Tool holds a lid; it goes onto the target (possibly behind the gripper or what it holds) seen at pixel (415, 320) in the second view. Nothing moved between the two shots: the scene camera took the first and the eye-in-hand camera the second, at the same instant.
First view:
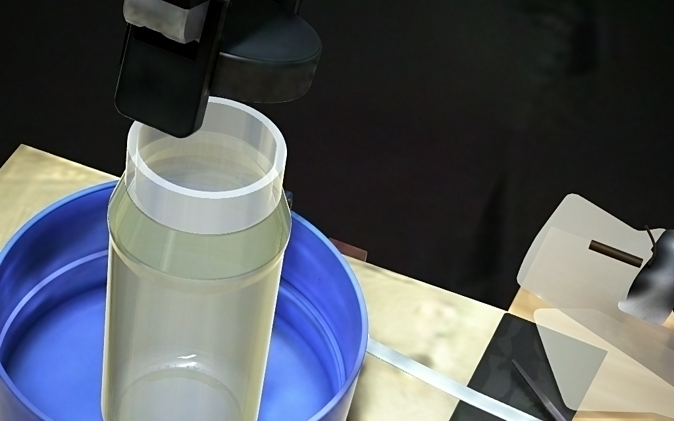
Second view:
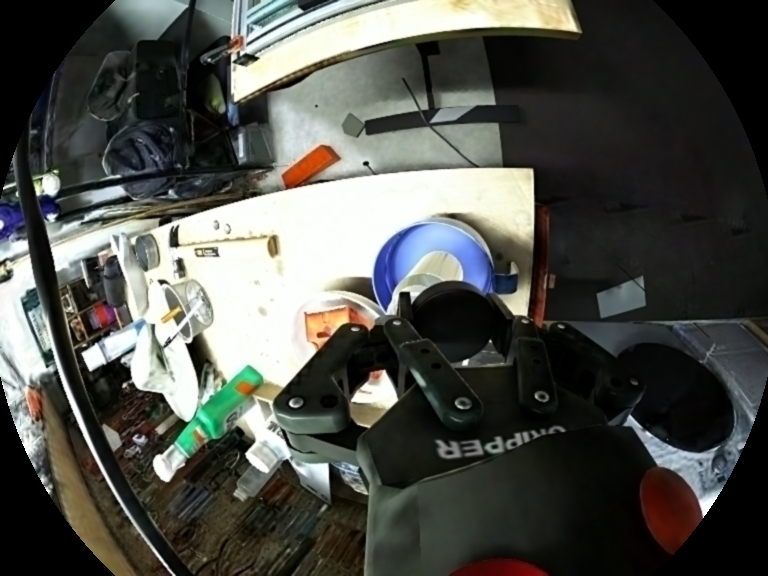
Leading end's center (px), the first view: (218, 57)
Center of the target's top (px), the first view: (207, 145)
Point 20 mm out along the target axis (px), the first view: (214, 82)
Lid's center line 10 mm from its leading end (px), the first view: (229, 22)
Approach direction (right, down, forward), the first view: [-0.13, 0.74, 0.66]
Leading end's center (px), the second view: (449, 319)
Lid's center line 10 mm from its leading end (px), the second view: (452, 328)
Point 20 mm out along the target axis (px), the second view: (407, 336)
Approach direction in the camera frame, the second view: [0.34, -0.35, 0.87]
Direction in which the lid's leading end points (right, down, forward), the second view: [0.05, -0.42, 0.90]
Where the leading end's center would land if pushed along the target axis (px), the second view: (451, 312)
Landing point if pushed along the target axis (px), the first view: (215, 86)

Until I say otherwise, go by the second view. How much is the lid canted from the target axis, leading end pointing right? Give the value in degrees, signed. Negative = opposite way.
-17

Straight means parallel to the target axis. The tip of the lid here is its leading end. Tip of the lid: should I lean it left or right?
Right.

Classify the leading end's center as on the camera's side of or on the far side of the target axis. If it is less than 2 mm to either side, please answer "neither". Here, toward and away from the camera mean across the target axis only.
Camera's side

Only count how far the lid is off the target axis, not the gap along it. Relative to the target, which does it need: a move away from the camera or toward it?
away

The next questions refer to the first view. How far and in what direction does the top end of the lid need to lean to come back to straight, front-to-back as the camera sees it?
14° toward the camera

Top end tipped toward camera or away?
away
